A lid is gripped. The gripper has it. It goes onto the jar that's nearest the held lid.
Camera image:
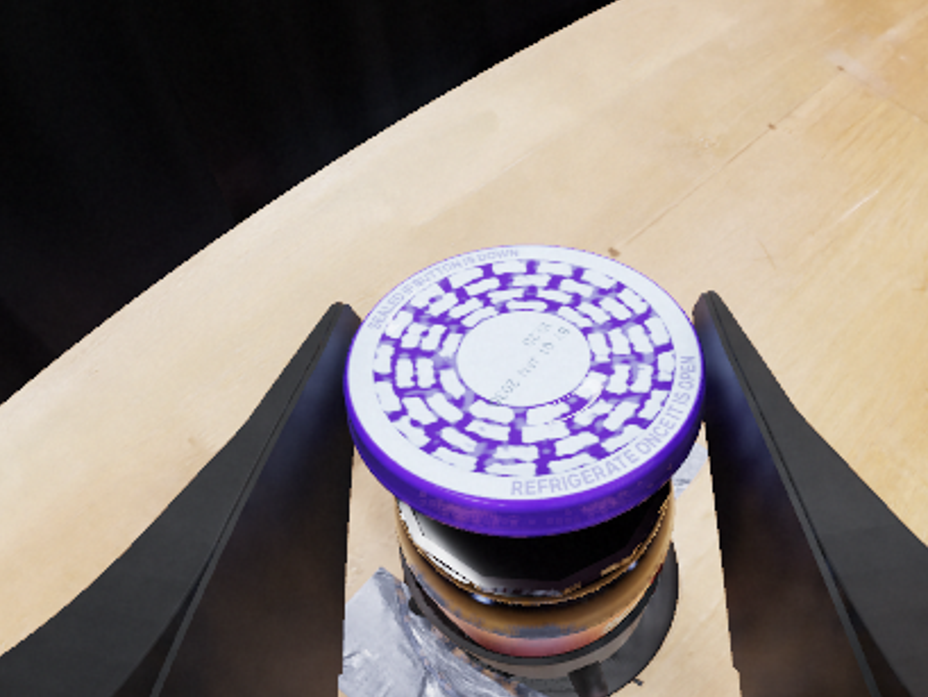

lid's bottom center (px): (525, 382)
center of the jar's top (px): (529, 449)
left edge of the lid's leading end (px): (348, 392)
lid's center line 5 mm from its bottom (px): (524, 363)
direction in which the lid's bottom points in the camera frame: [-0.02, 0.77, 0.64]
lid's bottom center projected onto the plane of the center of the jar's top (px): (528, 425)
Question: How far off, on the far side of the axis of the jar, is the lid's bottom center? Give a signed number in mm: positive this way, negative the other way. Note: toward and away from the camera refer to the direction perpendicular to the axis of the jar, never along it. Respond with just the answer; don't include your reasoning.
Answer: 5
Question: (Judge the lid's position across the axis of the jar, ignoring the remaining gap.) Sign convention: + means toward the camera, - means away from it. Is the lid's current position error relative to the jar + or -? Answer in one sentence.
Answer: The error is -.
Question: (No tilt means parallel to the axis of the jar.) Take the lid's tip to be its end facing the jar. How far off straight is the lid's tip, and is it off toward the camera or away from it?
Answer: 16°, toward the camera
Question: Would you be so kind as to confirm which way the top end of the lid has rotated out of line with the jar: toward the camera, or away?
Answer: Away
